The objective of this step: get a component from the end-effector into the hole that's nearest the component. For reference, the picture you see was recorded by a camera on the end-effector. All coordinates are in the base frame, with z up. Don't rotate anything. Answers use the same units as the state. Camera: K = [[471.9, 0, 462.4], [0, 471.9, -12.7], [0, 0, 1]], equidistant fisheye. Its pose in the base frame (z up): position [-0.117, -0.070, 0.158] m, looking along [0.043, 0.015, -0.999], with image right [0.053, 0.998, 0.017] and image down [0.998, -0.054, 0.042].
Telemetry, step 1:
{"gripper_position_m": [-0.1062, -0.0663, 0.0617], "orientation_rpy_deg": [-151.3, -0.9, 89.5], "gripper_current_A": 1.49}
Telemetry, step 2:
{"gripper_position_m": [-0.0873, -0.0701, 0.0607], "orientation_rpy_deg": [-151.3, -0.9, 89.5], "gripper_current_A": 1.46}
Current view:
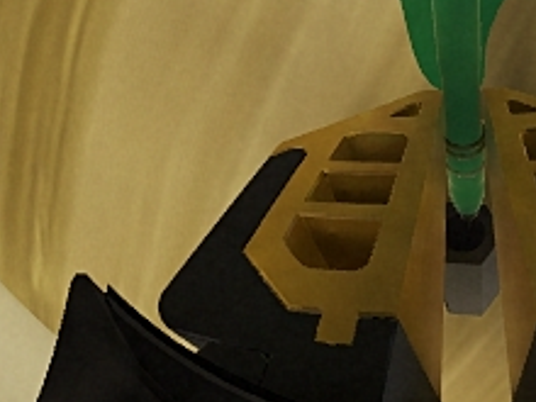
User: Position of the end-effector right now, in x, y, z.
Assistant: [-0.0873, -0.0701, 0.0607]
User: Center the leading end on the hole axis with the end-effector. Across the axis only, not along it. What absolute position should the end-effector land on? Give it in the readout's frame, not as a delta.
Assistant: [-0.0855, -0.0719, 0.0636]
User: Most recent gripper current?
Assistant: 1.46 A
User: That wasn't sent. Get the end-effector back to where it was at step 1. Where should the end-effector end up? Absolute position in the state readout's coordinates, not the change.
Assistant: [-0.1062, -0.0663, 0.0617]
